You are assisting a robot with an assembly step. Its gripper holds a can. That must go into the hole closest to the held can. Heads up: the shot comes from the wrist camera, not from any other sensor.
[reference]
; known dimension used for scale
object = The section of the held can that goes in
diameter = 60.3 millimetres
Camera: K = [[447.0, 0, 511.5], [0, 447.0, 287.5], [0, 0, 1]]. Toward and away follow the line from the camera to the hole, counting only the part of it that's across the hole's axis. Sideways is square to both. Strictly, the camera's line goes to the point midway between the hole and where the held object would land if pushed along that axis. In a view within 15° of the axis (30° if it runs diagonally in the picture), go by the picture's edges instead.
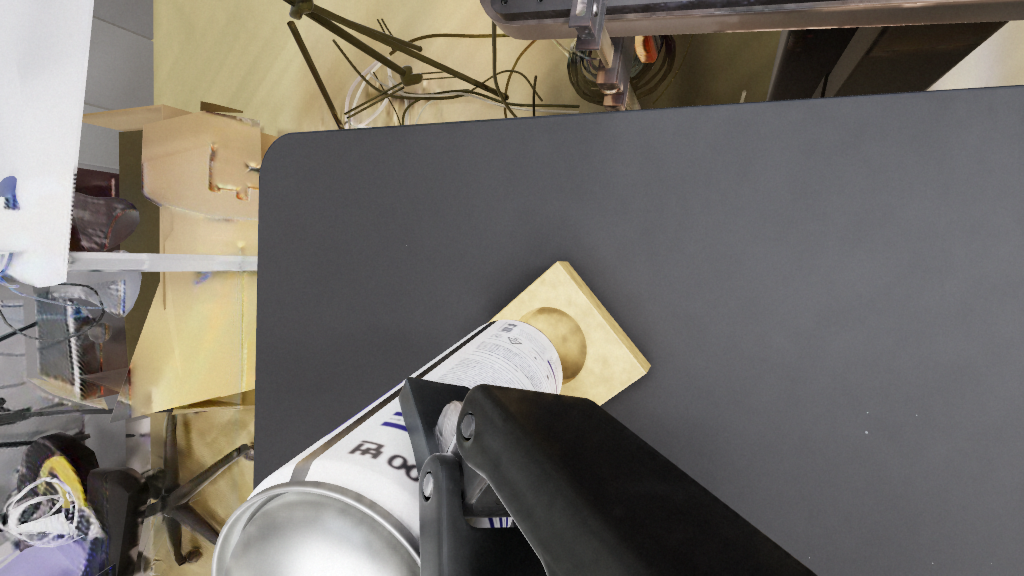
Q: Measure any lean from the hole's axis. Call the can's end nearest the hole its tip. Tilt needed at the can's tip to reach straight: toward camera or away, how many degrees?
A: Toward, 7°
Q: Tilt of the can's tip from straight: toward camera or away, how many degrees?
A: Away, 7°
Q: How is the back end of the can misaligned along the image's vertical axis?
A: Tilted down
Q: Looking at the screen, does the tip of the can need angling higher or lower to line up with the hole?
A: Lower
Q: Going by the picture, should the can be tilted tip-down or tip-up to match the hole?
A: tip-down
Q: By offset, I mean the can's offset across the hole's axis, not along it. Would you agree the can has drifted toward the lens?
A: Yes
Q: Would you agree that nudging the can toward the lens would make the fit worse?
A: Yes
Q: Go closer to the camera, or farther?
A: Farther.
